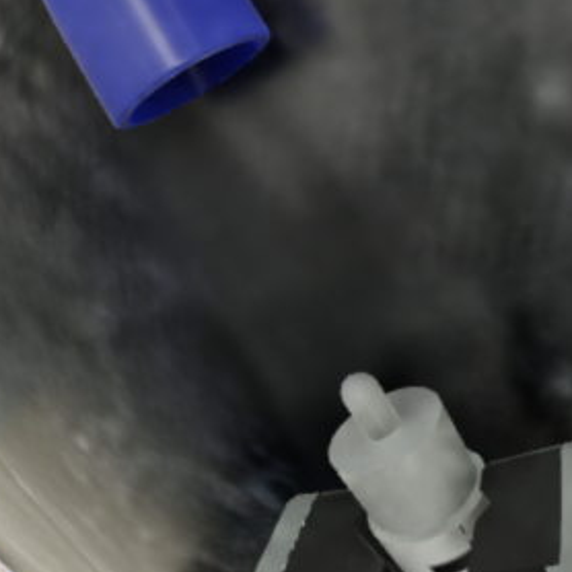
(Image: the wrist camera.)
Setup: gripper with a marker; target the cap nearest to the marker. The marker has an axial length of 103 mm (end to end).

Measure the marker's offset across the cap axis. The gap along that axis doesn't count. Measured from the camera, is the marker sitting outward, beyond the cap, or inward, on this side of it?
Inward
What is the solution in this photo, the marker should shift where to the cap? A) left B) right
B
